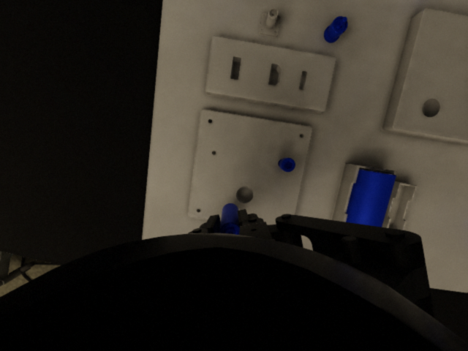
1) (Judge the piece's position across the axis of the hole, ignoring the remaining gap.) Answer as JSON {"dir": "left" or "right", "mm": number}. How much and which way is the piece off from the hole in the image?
{"dir": "left", "mm": 16.2}
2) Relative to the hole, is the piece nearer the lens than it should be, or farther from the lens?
Farther
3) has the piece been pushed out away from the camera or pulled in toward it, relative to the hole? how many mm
pushed out away from the camera, 11.1 mm
